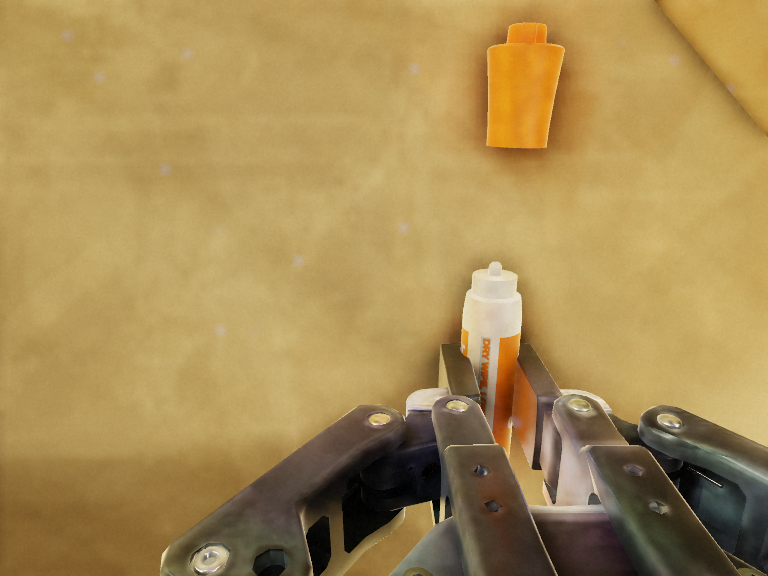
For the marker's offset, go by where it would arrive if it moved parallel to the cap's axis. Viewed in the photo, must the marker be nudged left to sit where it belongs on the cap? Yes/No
No

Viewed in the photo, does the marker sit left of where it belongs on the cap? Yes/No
Yes
